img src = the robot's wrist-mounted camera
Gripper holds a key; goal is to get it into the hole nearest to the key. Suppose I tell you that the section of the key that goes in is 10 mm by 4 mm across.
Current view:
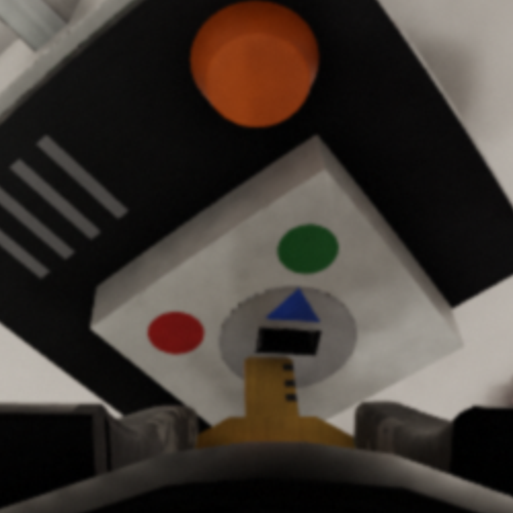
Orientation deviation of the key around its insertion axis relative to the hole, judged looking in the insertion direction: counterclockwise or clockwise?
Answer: counterclockwise

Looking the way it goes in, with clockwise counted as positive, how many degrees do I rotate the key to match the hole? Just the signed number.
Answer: +6

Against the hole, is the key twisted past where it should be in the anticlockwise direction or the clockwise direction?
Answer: anticlockwise

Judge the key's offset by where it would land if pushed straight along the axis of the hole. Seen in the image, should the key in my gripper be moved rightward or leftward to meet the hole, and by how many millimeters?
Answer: Rightward, 4.7 mm

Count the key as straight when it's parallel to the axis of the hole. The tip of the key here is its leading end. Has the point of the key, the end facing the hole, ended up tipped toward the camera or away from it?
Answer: Away from it

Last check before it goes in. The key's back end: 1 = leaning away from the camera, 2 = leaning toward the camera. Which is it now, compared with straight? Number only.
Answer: 2

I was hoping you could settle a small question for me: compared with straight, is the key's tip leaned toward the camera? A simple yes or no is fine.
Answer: No
